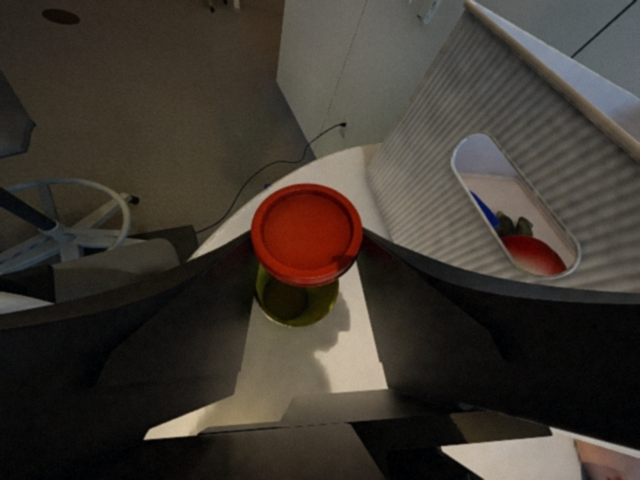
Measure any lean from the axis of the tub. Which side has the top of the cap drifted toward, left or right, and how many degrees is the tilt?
Left, 15°
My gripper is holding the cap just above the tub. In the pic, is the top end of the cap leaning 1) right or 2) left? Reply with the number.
2
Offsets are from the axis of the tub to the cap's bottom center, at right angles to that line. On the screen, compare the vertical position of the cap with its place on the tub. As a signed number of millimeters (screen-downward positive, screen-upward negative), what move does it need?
+18 mm
